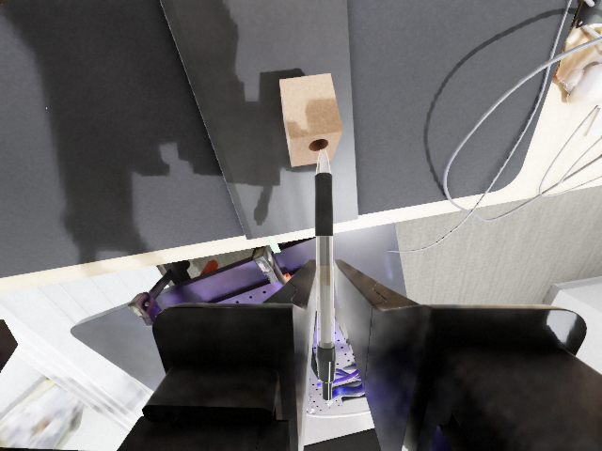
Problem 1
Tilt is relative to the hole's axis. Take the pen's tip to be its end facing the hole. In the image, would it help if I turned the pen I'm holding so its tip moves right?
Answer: No
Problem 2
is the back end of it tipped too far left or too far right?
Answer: left
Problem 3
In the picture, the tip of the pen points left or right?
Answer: right
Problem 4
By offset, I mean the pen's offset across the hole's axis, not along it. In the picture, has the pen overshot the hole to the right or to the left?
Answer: It has overshot to the right.
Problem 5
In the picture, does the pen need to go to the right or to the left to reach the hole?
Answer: It needs to go to the left.
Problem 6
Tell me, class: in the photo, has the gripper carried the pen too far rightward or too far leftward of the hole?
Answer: It has carried it too far rightward.
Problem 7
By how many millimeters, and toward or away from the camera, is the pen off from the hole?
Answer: 3.8 mm toward the camera.
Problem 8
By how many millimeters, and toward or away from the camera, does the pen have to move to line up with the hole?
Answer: 3.8 mm away from the camera.
